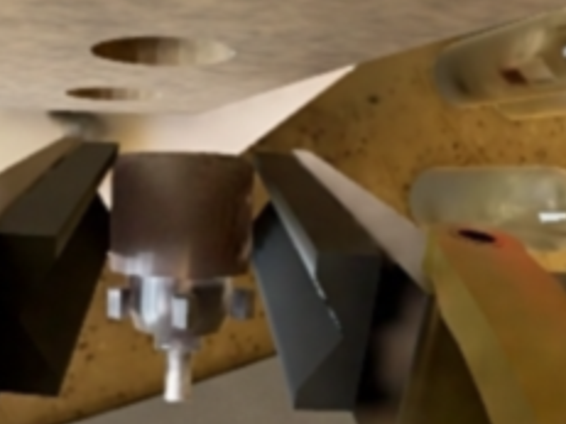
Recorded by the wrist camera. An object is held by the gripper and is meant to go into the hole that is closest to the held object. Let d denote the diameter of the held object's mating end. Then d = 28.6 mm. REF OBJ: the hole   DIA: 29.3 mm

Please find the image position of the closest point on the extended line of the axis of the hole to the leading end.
(159, 155)
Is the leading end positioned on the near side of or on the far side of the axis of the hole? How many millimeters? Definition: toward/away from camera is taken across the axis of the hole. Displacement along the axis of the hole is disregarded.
Hard to tell from this view: somewhere between 10.0 mm to the near side and 1.0 mm to the far side. A closer look or another angle would help.
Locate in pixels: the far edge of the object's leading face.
(182, 159)
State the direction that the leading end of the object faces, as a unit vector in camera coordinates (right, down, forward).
[0.02, -0.99, -0.10]
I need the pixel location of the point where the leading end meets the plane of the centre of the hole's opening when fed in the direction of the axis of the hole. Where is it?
(186, 52)
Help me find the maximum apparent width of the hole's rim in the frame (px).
144
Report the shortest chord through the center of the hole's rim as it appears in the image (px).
29
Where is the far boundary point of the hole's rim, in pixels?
(162, 65)
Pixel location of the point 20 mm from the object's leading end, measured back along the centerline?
(180, 254)
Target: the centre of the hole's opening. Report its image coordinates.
(162, 52)
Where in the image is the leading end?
(183, 155)
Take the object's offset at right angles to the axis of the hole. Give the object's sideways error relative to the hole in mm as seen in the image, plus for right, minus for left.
+4.9 mm
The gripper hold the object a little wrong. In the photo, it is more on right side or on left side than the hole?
Right side
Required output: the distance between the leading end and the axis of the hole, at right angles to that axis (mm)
4.9
